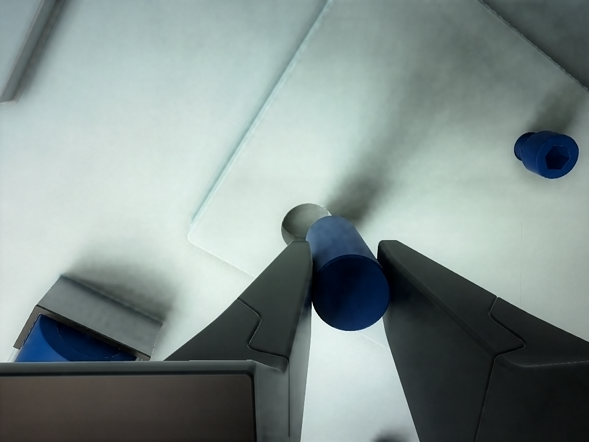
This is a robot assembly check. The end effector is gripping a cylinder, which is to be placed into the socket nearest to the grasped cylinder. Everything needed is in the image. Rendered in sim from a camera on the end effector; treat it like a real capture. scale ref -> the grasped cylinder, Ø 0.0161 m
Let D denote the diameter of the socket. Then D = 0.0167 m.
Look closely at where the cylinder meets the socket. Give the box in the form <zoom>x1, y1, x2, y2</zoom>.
<zoom>230, 170, 500, 440</zoom>
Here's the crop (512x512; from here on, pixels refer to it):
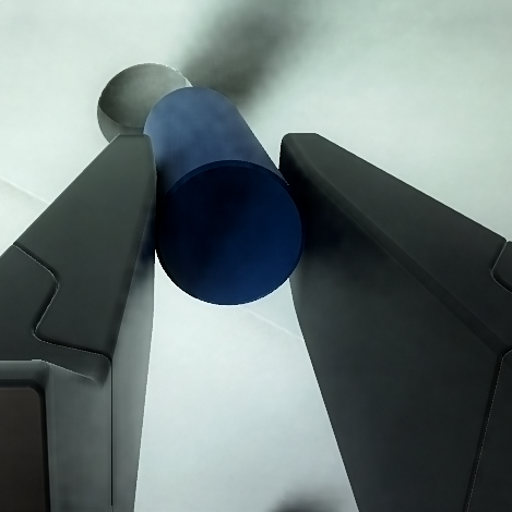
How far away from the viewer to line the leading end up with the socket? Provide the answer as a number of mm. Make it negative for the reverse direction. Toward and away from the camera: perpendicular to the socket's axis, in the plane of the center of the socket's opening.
-3.3
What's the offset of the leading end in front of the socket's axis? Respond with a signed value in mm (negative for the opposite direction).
-3.3
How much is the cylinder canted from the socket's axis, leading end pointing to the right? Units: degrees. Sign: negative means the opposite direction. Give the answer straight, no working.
1
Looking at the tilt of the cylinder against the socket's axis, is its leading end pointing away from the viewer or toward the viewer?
away
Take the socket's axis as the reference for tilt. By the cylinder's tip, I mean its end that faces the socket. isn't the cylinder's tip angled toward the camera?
no
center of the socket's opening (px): (148, 111)
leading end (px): (193, 135)
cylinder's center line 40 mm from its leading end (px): (220, 209)
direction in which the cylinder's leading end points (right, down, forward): [0.00, -0.17, 0.99]
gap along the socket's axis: 8.0 mm
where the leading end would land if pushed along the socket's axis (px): (186, 117)
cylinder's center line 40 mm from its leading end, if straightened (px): (247, 266)
